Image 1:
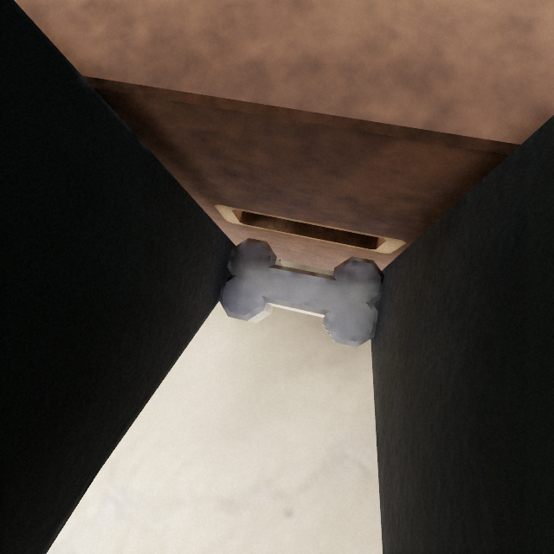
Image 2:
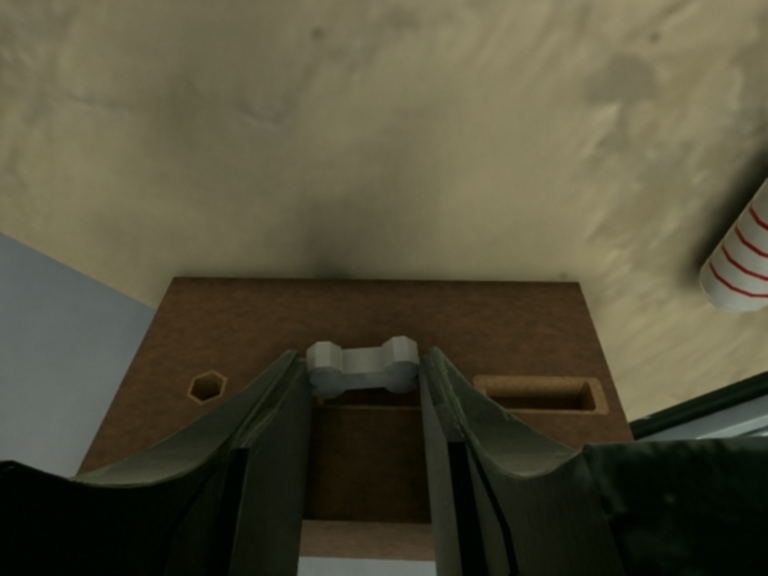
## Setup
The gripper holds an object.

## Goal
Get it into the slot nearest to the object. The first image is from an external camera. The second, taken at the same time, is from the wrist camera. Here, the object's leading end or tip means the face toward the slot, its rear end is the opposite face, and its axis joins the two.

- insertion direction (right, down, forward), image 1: [0.22, -0.97, 0.09]
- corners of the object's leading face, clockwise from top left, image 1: (240, 235), (382, 260), (374, 271), (252, 248)

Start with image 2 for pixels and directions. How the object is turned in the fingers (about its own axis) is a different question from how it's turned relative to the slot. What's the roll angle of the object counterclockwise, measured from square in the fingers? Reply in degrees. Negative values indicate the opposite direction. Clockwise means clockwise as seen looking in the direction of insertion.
2

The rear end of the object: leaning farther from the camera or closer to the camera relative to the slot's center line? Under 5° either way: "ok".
ok
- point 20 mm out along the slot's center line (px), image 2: (368, 351)
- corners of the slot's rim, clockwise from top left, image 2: (321, 375), (422, 377), (423, 406), (316, 404)
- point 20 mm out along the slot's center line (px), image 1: (287, 319)
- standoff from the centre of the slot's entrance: 5.2 mm
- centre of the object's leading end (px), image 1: (309, 253)

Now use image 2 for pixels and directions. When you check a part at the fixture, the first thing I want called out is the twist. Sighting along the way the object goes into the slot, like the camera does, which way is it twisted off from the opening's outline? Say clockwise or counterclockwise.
counterclockwise
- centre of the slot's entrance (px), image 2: (370, 390)

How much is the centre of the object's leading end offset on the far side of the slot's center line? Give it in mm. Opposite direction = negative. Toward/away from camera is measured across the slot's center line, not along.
-0.5
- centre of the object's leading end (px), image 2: (364, 382)
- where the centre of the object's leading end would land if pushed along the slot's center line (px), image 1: (314, 231)
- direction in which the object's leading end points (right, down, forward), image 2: [0.02, 0.66, 0.75]
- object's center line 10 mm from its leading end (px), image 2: (363, 365)
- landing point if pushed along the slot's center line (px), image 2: (365, 392)
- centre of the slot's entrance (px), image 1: (306, 230)
